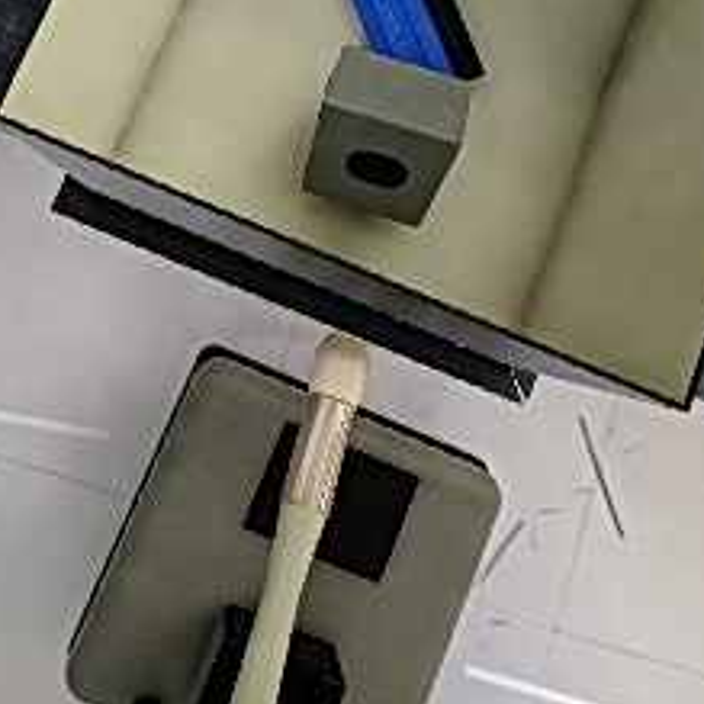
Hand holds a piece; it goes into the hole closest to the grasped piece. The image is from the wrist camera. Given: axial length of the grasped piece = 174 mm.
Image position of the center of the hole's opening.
[376, 169]
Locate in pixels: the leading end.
[347, 340]
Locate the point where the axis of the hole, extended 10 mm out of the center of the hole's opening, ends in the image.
[370, 190]
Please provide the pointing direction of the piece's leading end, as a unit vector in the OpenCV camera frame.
[0.28, -0.74, 0.61]
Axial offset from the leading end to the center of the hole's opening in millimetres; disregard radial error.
67.2 mm
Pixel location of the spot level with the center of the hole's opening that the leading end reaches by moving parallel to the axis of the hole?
[389, 178]
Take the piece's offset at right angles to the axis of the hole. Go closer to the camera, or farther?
Closer.
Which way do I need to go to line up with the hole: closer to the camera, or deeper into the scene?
Closer to the camera.
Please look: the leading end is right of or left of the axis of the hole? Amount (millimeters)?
right, 5.3 mm
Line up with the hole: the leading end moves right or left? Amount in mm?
left, 5.3 mm
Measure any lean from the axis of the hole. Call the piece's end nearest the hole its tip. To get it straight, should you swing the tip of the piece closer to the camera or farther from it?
closer
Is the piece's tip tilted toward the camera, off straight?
No.
